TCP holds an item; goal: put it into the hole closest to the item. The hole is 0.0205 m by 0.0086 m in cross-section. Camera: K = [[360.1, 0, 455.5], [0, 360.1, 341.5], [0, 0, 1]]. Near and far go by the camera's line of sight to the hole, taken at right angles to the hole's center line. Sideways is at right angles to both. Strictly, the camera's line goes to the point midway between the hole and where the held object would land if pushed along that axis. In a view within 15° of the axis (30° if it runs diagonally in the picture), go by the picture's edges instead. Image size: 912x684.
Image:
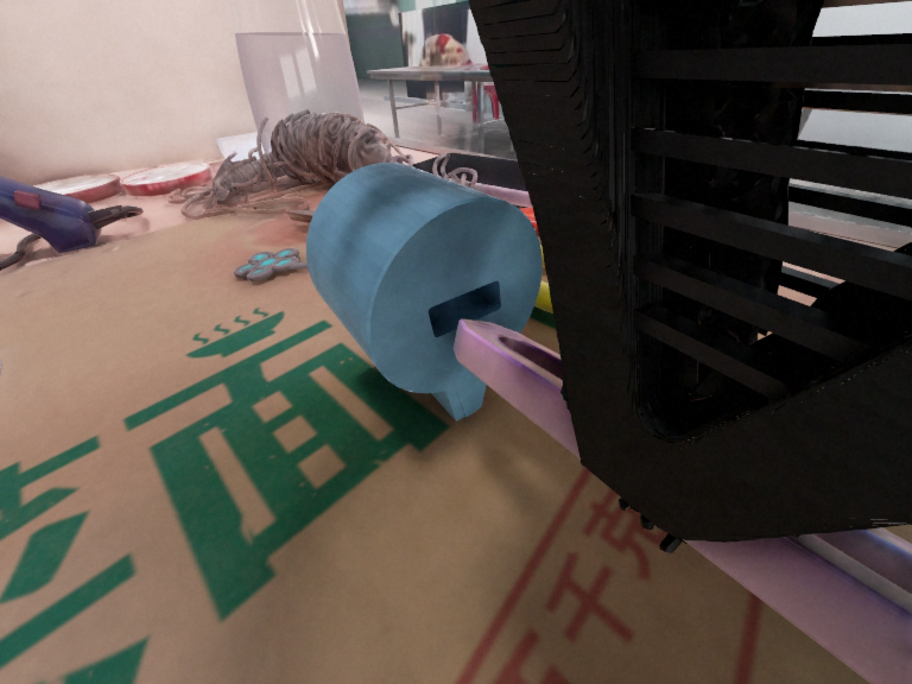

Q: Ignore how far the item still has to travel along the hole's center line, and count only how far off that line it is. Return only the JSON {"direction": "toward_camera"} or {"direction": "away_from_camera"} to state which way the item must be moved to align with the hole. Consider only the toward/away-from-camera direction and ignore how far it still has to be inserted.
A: {"direction": "toward_camera"}
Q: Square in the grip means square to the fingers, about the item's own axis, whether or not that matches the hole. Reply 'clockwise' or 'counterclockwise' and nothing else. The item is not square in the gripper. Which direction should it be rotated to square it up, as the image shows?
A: counterclockwise
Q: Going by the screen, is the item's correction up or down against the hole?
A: The correction is up on the screen.
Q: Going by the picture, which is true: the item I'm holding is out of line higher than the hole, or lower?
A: lower
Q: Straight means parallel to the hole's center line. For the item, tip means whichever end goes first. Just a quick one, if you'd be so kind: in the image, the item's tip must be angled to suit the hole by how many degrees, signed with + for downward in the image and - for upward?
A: -5°
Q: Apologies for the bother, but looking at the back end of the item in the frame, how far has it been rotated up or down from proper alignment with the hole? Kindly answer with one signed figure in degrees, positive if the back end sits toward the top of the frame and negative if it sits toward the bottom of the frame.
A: +5°
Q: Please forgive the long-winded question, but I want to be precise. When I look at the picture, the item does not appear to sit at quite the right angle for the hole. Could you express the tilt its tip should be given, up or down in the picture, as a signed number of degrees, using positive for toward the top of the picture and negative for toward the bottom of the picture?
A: +5°
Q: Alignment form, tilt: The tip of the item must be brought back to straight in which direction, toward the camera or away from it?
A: The tip must be brought back 4° toward the camera.
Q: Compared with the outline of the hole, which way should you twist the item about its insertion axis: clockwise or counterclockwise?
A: Twist it counterclockwise.
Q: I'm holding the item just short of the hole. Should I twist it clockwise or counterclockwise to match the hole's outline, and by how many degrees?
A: Counterclockwise, 29 degrees.
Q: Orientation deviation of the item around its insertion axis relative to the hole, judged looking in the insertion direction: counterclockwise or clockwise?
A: clockwise
